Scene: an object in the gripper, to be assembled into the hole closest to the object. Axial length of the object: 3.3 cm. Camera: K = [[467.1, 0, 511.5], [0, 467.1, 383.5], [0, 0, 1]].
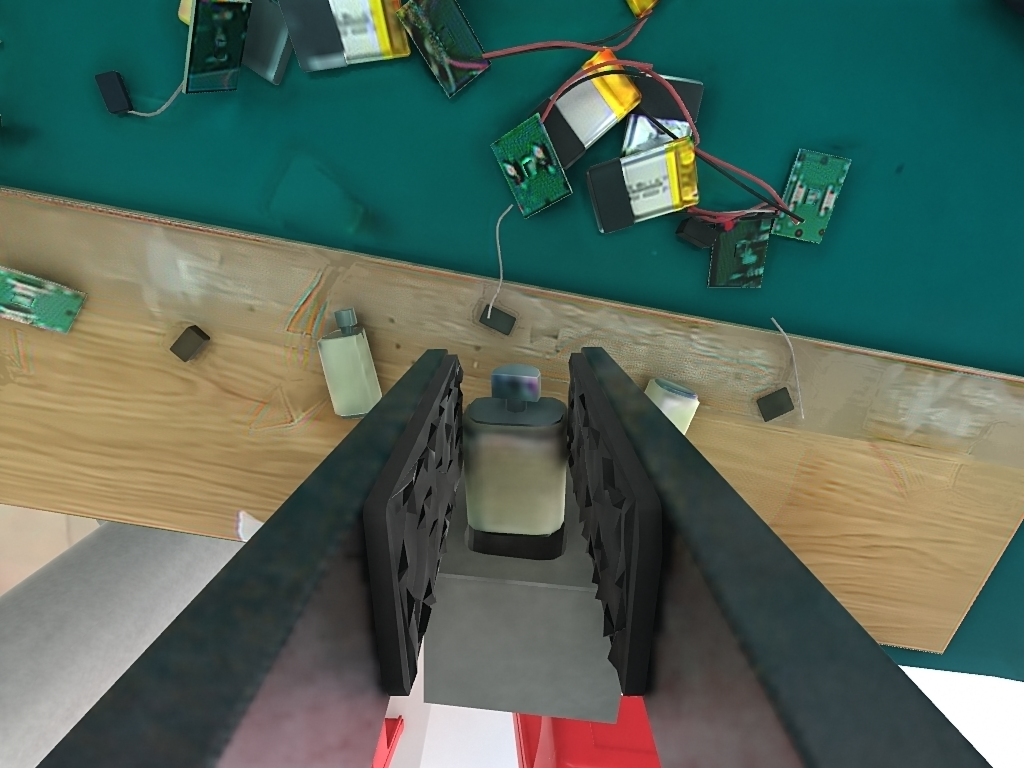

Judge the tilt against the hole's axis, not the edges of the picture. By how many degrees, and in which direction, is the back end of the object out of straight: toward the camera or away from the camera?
5.9°, toward the camera
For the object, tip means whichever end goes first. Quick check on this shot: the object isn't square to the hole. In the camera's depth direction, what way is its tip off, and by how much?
Away from the camera, 5.9°
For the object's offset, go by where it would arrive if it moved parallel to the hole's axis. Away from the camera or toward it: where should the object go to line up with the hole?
Toward it
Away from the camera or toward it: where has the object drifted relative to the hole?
Away from it
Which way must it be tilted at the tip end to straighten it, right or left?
left
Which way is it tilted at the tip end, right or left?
right
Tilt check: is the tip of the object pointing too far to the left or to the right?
right
